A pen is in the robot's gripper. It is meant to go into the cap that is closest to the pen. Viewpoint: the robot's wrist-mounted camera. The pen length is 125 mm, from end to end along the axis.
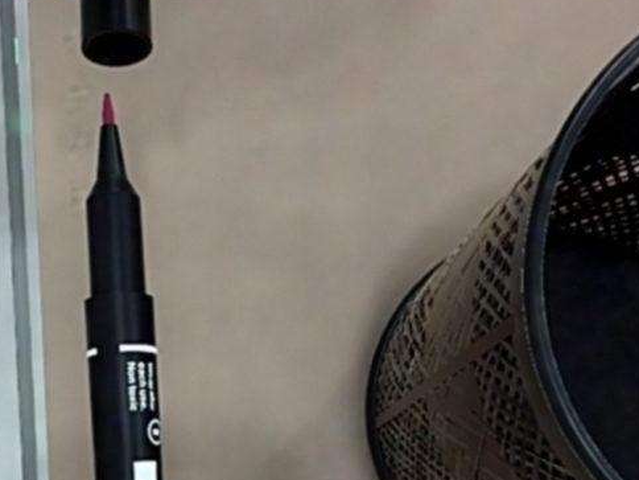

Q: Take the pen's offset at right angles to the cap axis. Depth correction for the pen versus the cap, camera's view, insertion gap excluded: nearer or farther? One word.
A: nearer

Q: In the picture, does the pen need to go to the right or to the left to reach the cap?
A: It needs to go to the right.

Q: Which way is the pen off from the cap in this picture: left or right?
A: left

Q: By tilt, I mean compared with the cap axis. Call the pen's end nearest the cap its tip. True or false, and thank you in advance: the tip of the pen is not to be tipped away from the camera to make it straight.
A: False

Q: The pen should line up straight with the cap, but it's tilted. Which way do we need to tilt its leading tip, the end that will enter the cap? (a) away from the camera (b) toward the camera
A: a
